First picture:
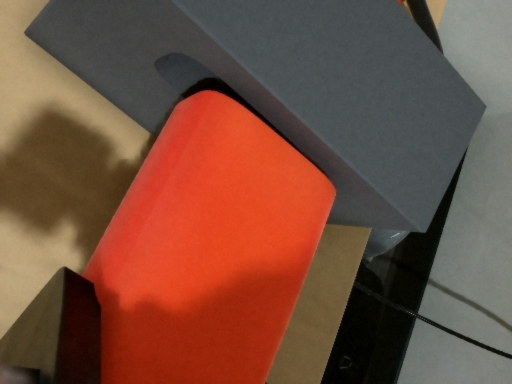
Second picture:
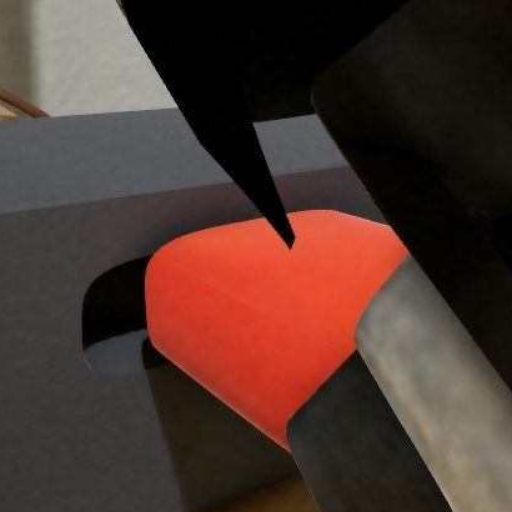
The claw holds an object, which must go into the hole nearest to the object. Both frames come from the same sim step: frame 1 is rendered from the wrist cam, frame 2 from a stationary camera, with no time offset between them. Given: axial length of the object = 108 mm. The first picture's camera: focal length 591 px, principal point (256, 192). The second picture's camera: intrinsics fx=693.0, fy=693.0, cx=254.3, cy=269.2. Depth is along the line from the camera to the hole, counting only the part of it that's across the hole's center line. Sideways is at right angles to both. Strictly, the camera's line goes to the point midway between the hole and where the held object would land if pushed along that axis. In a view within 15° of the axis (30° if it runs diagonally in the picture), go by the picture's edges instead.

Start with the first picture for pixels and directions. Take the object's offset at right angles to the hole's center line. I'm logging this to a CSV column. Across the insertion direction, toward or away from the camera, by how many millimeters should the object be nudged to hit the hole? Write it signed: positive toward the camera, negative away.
-2
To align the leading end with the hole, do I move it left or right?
Left
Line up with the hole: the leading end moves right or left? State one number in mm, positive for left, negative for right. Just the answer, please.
9
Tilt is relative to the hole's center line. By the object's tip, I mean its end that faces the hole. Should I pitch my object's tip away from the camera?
No.
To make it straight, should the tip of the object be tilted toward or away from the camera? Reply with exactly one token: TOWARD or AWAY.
TOWARD
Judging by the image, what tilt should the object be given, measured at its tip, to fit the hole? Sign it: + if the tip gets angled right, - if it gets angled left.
5.6°
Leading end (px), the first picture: (258, 151)
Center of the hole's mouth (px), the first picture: (234, 117)
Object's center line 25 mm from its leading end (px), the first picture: (214, 246)
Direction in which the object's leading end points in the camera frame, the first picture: [0.36, -0.81, 0.46]
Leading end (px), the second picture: (256, 278)
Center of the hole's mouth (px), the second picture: (203, 302)
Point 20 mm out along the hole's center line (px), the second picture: (267, 367)
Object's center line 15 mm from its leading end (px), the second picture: (312, 304)
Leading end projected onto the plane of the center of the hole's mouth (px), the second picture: (242, 266)
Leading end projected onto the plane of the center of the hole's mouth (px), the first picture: (268, 134)
